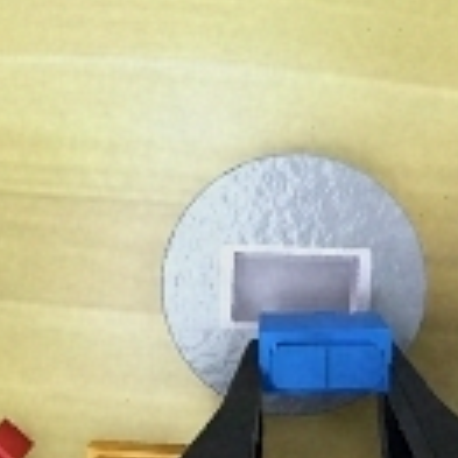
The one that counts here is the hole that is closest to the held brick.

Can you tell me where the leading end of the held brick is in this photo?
(319, 341)
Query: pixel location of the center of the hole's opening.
(295, 289)
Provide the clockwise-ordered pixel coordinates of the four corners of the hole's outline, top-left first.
(233, 251), (359, 256), (355, 325), (231, 322)
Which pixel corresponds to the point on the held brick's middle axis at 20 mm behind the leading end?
(326, 363)
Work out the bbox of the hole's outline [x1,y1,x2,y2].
[231, 251, 359, 325]
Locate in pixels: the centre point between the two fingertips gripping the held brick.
(320, 354)
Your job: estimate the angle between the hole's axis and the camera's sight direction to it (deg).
10°
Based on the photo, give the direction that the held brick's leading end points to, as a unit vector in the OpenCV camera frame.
[-0.12, -0.17, 0.98]
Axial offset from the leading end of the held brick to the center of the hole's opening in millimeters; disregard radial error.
Can't tell exactly when looking along the axis: roughly 19 to 39 mm. A side view would help.
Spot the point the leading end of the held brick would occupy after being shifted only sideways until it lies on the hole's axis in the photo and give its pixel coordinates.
(298, 302)
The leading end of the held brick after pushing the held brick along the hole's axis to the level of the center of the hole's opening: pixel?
(314, 323)
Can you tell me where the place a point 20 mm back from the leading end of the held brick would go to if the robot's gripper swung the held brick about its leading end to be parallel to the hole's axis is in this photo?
(326, 361)
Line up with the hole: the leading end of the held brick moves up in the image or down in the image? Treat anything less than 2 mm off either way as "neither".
up
